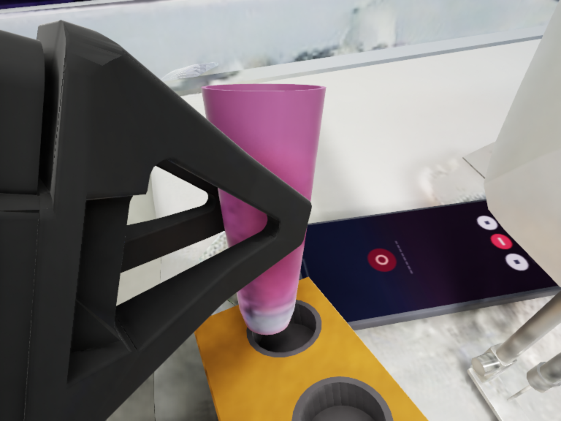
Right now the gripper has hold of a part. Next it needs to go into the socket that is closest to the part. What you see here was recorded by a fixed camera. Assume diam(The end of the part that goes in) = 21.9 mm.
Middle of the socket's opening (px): (283, 325)
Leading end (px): (267, 319)
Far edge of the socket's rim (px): (278, 303)
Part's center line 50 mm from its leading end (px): (265, 197)
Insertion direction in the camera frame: [0.15, 0.87, 0.47]
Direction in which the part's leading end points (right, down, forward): [0.00, 0.92, 0.38]
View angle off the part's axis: 51 deg
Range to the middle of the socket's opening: 14.8 cm
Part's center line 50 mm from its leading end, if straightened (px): (241, 205)
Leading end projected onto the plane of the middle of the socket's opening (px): (269, 327)
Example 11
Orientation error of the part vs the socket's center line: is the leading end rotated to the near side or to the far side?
Near side
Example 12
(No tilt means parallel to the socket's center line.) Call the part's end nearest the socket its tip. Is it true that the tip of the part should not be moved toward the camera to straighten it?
Yes
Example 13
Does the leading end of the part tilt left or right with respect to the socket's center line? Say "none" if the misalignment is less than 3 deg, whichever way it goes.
Left
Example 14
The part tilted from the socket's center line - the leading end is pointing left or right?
Left
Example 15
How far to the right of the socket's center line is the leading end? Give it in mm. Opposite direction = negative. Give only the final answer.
-5.7
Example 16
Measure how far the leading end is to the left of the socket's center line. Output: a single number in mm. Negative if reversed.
5.7
